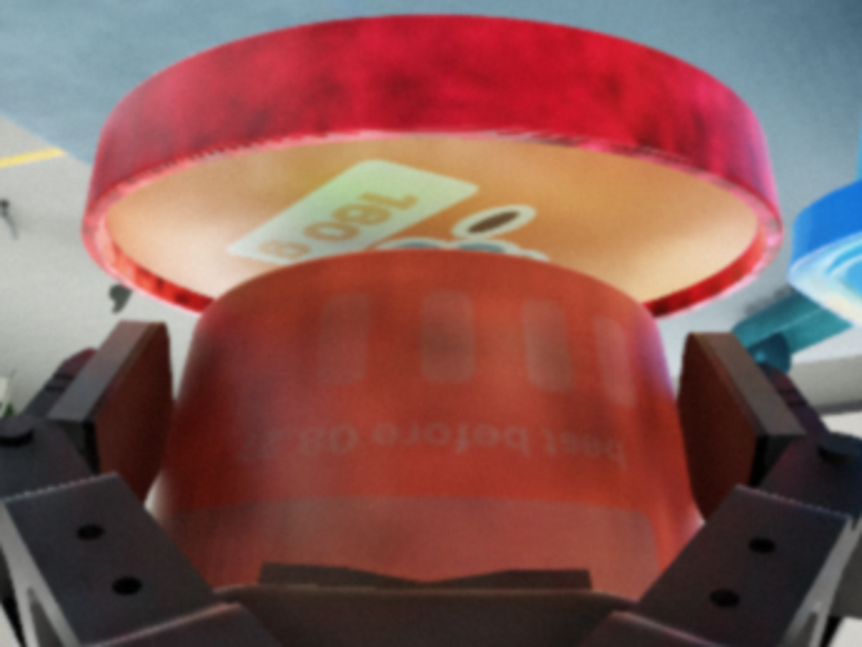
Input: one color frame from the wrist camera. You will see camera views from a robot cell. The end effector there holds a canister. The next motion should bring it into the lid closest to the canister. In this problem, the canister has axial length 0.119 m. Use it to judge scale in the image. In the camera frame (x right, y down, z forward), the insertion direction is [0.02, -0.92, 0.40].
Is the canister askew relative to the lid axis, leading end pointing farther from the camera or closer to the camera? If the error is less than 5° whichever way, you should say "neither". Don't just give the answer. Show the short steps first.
If it were straight, the canister would be seen about 78° from end-on
It's seen about 67° from end-on
Its tail end leans 78 - 67 = 11° closer to the camera, so its leading end points farther from the camera
Final answer: Farther
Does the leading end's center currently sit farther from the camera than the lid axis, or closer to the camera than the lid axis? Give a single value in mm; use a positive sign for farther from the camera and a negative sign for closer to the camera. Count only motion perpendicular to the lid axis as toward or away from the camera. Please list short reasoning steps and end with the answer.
Leading end at [426, 356], lid at [431, 275]
Gap along the axis ≈ 10.6 mm
Pushed straight in, it lands at [427, 299]
Its miss has a component of 24.2 px farther from the camera
Scale that way ≈ 1.55 px/mm
Offset = 24.2 / 1.55 = 15.6 mm
Final answer: 15.6
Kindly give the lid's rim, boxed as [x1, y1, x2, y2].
[98, 138, 759, 345]
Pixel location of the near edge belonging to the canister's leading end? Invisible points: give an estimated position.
[427, 242]
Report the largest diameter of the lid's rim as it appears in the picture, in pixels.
662
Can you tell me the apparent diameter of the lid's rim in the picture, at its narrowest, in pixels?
207
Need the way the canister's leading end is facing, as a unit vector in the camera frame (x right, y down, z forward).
[0.03, -0.82, 0.57]
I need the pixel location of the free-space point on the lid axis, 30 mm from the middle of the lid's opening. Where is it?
[430, 455]
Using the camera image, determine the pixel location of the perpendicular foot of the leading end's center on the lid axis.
[431, 337]
